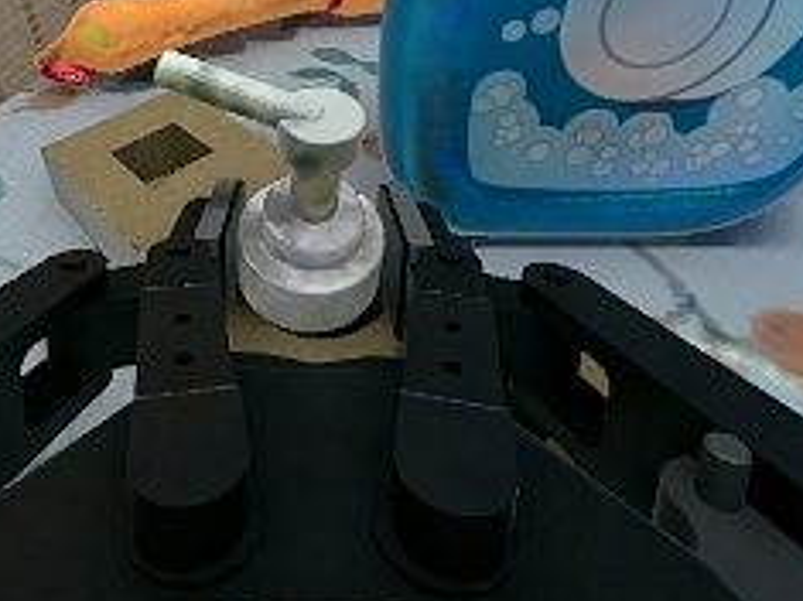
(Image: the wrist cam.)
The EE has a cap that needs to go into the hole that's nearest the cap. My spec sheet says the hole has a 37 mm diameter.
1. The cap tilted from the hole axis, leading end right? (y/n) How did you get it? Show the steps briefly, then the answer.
Leading end at [308, 268]
50 mm back along its center line: [320, 123]
If it were straight, that would be at [296, 105]
The difference has a component of 23.1 px right
At about 4.74 px/mm, that's 23.1 / 4.74 = 4.9 mm
Its rear end leans asin(4.9 / 50) = 6° that way, so its leading end points left
So: no
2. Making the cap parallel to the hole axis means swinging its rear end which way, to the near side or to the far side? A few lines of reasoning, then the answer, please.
Leading end at [308, 268]
50 mm back along its center line: [320, 123]
If it were straight, that would be at [296, 105]
The difference has a component of 17.5 px to the near side
At about 2.58 px/mm, that's 17.5 / 2.58 = 6.8 mm
Its rear end leans asin(6.8 / 50) = 8° that way, so its leading end points to the far side
So: far side
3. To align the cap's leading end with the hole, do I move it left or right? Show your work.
Leading end at [308, 268], hole at [321, 278]
Gap along the axis ≈ 3.0 mm
Pushed straight in, it lands at [308, 277]
Its miss has a component of 13.1 px left
Scale that way ≈ 3.85 px/mm
Offset = 13.1 / 3.85 = 3.4 mm
So: right
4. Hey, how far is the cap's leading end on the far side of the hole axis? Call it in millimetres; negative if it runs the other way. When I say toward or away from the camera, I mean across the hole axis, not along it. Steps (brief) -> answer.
Leading end at [308, 268], hole at [321, 278]
Gap along the axis ≈ 3.0 mm
Pushed straight in, it lands at [308, 277]
Its miss has a component of 1.9 px to the far side
Scale that way ≈ 2.97 px/mm
Offset = 1.9 / 2.97 = 0.6 mm
So: 0.6
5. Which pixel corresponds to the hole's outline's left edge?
[250, 282]
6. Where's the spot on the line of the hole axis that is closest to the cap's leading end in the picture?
[321, 270]
